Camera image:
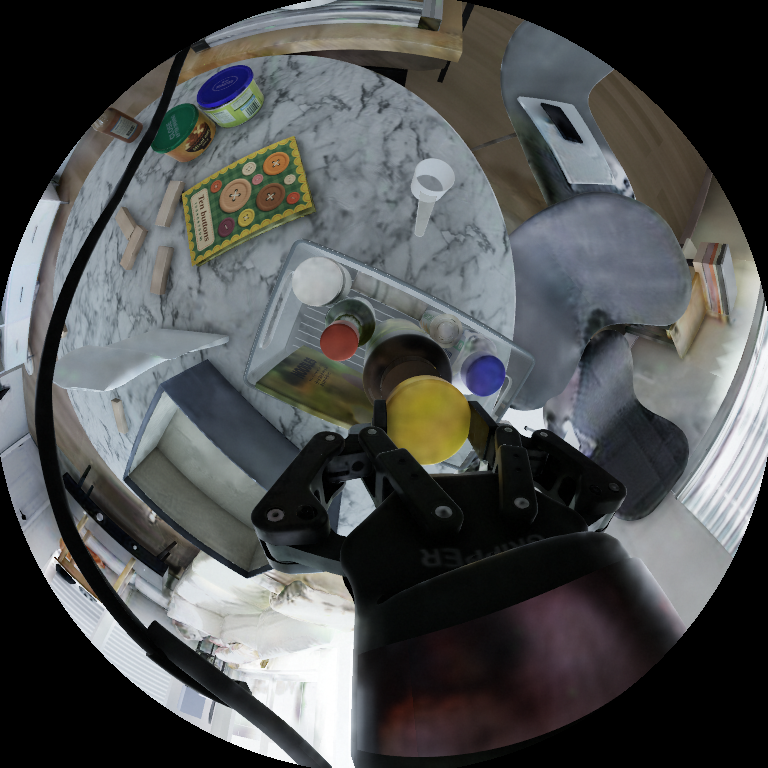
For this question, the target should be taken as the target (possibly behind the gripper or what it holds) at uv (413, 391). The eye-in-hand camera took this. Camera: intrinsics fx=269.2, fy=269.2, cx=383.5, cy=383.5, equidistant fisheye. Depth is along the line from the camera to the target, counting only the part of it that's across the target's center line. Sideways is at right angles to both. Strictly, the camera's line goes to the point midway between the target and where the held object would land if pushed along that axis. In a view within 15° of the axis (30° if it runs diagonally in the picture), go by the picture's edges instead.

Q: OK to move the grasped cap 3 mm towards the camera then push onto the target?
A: No. Swing the grasped cap's back end 3° left and 7° away from the camera, pivoting on its leading end. Then make that move, and slide it straight on.
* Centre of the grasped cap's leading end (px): (424, 417)
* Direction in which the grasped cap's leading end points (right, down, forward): [-0.04, -0.20, 0.98]
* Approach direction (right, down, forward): [-0.04, -0.34, 0.94]
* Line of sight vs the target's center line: 23°
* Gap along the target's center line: 38 mm
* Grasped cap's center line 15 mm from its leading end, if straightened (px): (428, 428)
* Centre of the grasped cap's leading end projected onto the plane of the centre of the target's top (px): (415, 395)
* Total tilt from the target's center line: 8°
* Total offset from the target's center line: 4 mm
